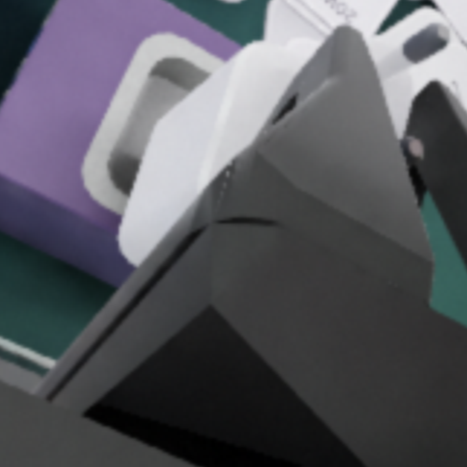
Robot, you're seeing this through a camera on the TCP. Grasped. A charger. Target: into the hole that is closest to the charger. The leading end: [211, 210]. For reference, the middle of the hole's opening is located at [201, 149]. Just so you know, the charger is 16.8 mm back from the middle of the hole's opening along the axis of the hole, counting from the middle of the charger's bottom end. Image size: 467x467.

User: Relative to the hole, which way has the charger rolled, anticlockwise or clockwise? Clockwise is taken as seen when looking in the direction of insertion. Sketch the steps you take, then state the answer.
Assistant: Across its leading end, its midline runs from [135, 178] to [283, 239]
Matched to the hole, that would run from [138, 171] to [280, 247]
So it's rolled about 6° anticlockwise
Answer: Anticlockwise

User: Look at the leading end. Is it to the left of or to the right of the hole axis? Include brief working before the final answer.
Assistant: Leading end at [211, 210], hole at [201, 149]
Gap along the axis ≈ 16.8 mm
Pushed straight in, it lands at [182, 228]
Its miss has a component of 16.4 px to the left
Scale that way ≈ 4.41 px/mm
Offset = 16.4 / 4.41 = 3.7 mm
Answer: Left

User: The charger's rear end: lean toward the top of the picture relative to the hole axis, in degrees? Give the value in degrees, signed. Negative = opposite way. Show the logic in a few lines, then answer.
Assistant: Leading end at [211, 210]
50 mm back along its center line: [327, 146]
If it were straight, that would be at [326, 137]
The difference has a component of 8.2 px toward the bottom of the picture
At about 5.96 px/mm, that's 8.2 / 5.96 = 1.4 mm
Its rear end leans asin(1.4 / 50) = 2° that way, so its leading end points toward the top of the picture
Answer: -2

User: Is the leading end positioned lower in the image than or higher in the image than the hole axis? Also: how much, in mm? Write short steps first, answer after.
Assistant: Leading end at [211, 210], hole at [201, 149]
Gap along the axis ≈ 16.8 mm
Pushed straight in, it lands at [182, 228]
Its miss has a component of 80.8 px toward the bottom of the picture
Scale that way ≈ 4.44 px/mm
Offset = 80.8 / 4.44 = 18.2 mm
Answer: 18.2 mm lower
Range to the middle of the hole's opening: 23.3 cm
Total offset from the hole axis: 18.6 mm
